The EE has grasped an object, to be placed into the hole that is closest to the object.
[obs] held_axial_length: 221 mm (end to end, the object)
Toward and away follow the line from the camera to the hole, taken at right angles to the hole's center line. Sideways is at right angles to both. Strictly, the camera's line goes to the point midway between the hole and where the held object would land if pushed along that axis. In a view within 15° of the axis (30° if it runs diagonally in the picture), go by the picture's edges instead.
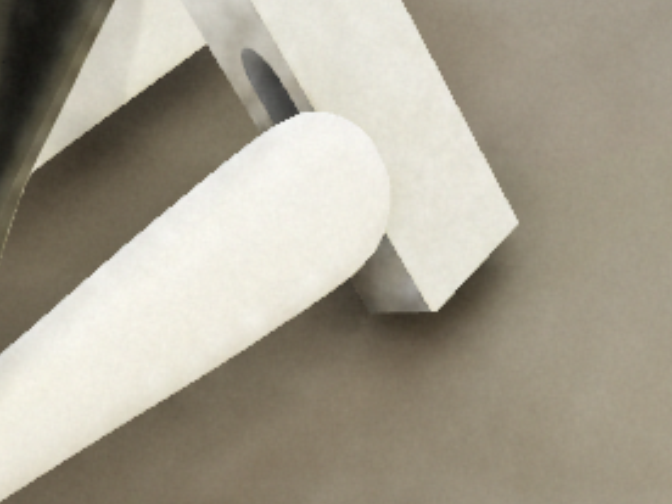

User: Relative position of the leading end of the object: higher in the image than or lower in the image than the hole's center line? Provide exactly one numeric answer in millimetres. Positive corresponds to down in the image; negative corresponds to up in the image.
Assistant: 10.8
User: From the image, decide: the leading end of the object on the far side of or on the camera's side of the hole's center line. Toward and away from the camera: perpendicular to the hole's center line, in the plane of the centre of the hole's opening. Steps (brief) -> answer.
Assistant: Leading end at (376, 156), hole at (287, 120)
Gap along the axis ≈ 0.7 mm
Pushed straight in, it lands at (379, 153)
Its miss has a component of 45.2 px towards the camera
Scale that way ≈ 4.49 px/mm
Offset = 45.2 / 4.49 = 10.1 mm
So: Camera's side
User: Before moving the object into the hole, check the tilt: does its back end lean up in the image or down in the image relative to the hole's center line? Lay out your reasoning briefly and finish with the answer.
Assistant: Leading end at (376, 156)
50 mm back along its center line: (81, 375)
If it were straight, that would be at (104, 408)
The difference has a component of 40.2 px up in the image
At about 9.54 px/mm, that's 40.2 / 9.54 = 4.2 mm
Its back end leans asin(4.2 / 50) = 5° that way, so its leading end points down in the image
So: Up
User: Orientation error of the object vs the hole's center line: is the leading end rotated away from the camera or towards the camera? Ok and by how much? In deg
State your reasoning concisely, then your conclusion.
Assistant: If it were straight, the object would be seen about 54° from end-on
It's seen about 52° from end-on
Its back end leans 54 - 52 = 2° towards the camera, so its leading end points away from the camera
So: 2° away
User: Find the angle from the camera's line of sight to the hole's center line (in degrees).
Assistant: 55
